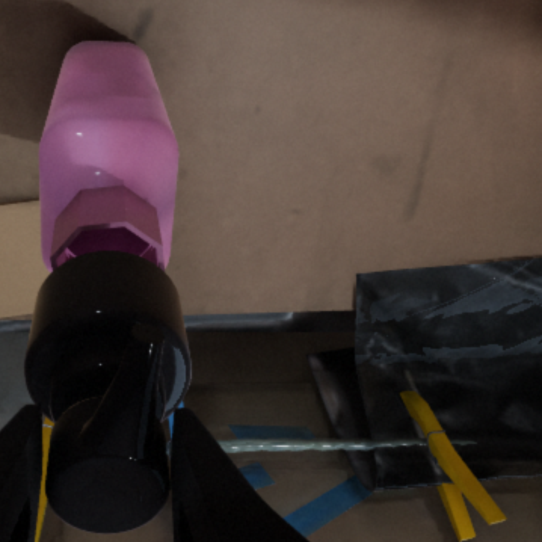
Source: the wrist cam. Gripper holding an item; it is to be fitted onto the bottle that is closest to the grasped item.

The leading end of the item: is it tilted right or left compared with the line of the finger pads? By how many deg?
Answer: 2° left
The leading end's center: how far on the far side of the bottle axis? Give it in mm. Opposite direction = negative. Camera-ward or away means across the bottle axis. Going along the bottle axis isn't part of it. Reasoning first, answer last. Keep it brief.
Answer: Leading end at (108, 313), bottle at (108, 271)
Gap along the axis ≈ 8.0 mm
Pushed straight on, it lands at (108, 293)
Its miss has a component of 21.3 px away from the camera
Scale that way ≈ 3.28 px/mm
Offset = 21.3 / 3.28 = 6.5 mm
Final answer: 6.5
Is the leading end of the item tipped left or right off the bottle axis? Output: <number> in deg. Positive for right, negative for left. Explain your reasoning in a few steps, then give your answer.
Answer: Leading end at (108, 313)
30 mm back along its center line: (107, 408)
If it were straight, that would be at (109, 411)
The difference has a component of 1.4 px left
At about 5.12 px/mm, that's 1.4 / 5.12 = 0.3 mm
Its rear end leans asin(0.3 / 30) = 1° that way, so its leading end points right
Final answer: 1
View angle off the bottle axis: 35°
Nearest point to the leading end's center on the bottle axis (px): (108, 291)
